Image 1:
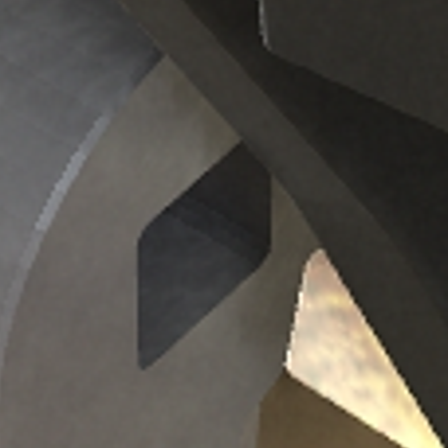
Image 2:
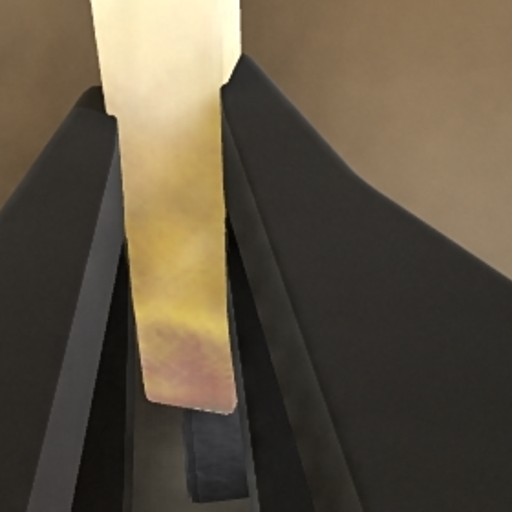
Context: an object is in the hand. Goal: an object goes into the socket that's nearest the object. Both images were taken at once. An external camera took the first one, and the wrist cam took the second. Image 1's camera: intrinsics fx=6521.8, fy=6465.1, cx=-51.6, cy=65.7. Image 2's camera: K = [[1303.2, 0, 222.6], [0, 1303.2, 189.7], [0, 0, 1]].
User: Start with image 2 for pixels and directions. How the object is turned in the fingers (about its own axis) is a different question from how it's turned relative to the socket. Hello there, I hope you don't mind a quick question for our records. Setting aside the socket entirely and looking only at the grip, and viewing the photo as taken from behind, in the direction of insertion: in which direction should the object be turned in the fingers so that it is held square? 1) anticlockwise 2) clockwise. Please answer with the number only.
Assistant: 1

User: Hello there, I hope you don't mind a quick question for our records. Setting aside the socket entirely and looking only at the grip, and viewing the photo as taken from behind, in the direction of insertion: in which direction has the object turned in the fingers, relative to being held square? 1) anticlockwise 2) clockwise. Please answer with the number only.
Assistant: 2

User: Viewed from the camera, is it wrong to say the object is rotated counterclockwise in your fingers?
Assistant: Yes

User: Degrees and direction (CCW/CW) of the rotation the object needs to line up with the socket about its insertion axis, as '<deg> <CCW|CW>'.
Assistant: 13 CCW

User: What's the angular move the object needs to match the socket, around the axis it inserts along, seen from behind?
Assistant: 13 degrees counterclockwise

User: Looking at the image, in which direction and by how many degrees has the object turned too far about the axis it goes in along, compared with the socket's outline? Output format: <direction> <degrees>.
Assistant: clockwise 13

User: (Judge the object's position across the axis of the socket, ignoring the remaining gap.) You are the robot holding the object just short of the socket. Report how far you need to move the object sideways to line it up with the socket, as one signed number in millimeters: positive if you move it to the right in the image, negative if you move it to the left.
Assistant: +4.7 mm

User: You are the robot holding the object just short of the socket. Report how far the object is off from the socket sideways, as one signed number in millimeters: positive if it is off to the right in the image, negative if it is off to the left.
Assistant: -4.7 mm

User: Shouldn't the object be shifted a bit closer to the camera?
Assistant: Yes

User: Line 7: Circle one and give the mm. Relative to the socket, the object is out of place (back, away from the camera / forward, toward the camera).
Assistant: Back, away from the camera, 2.9 mm
